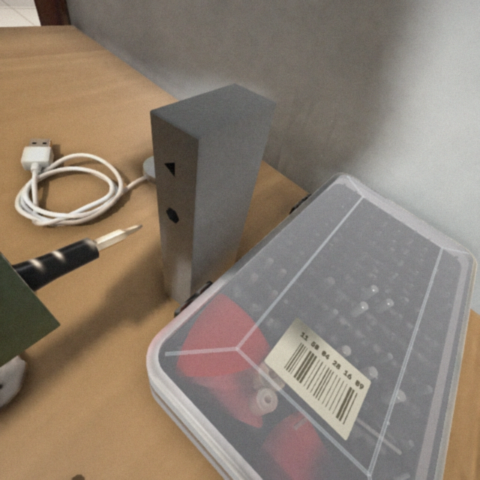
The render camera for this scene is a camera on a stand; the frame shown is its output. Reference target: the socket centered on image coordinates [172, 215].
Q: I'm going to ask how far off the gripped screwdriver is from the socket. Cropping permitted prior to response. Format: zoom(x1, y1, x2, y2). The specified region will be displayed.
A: zoom(50, 160, 220, 330)
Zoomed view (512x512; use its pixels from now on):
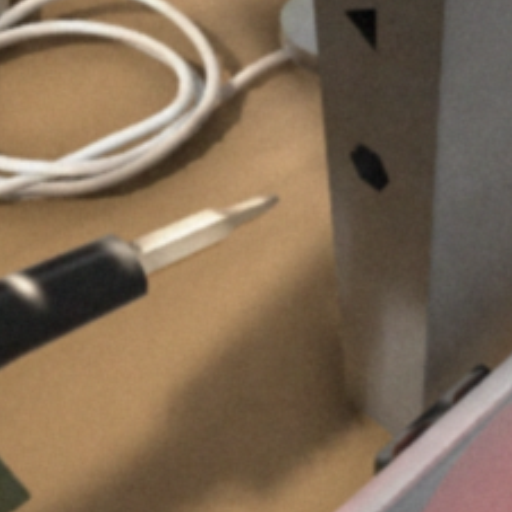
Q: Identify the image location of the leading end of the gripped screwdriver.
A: (276, 198)
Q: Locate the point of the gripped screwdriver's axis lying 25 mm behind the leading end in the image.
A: (59, 296)
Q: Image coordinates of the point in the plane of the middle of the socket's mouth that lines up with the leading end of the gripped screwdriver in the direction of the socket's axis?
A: (332, 162)
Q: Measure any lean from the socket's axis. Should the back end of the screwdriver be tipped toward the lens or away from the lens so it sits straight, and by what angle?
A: Away from the lens, 9°
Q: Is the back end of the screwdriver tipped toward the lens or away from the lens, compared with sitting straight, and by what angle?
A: Toward the lens, 9°
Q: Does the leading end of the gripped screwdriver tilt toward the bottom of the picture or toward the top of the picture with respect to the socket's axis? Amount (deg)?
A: down, 7°
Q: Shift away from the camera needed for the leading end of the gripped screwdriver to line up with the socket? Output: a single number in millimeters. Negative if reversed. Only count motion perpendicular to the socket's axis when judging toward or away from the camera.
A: -6.8
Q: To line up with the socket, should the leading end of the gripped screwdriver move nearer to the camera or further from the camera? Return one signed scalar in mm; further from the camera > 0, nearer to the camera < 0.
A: -6.8
